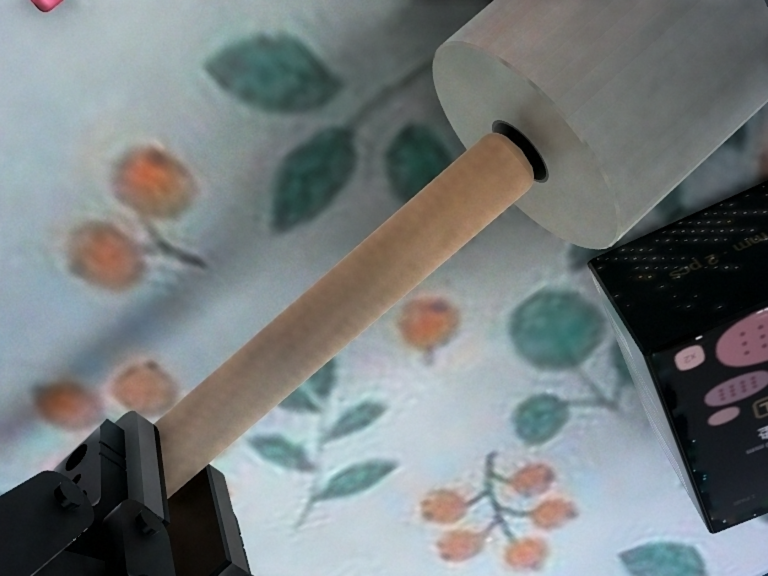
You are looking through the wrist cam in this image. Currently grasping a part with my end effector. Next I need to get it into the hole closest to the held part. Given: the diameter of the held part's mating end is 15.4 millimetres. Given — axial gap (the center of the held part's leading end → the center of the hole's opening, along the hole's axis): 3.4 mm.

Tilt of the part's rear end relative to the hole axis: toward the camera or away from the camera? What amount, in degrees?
Away, 14.7 deg
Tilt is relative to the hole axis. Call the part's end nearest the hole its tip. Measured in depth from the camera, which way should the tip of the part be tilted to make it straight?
Away from the camera
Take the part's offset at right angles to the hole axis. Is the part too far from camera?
No
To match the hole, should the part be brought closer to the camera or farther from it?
Farther
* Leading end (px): (521, 149)
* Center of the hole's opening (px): (519, 151)
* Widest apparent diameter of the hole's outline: 72 px
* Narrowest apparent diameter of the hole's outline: 26 px
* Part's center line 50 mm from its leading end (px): (350, 297)
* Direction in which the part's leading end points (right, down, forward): [0.75, -0.65, -0.12]
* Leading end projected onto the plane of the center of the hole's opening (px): (532, 139)
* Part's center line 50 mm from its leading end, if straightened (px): (350, 300)
